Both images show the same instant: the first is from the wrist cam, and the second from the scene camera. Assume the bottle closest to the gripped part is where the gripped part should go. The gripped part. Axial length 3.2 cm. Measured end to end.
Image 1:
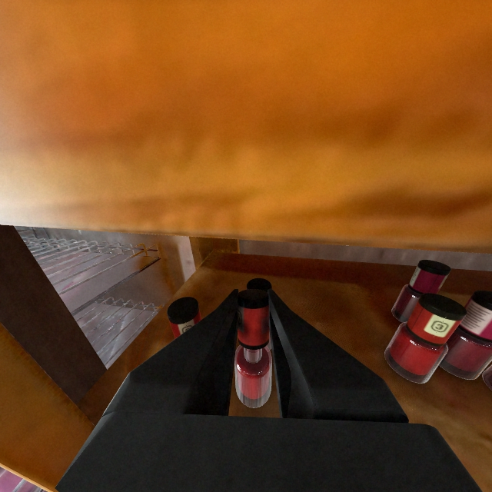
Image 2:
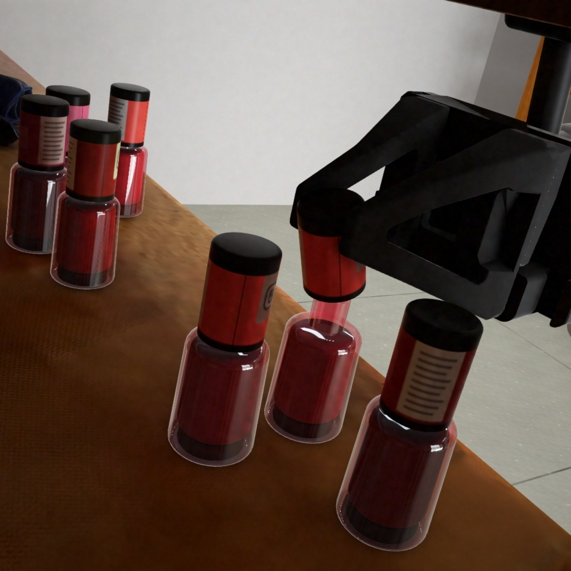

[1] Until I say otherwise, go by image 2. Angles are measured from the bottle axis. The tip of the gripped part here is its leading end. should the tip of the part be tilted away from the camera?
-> no
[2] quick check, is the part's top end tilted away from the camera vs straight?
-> no
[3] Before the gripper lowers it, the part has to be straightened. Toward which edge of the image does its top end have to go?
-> Right
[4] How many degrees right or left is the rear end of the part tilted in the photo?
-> 13° left.
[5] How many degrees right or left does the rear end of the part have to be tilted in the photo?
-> 13° right.
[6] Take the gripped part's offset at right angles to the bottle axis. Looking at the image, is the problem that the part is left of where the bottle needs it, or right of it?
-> It's left of it.
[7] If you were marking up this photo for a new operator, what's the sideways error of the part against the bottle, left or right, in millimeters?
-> Left, 1 mm
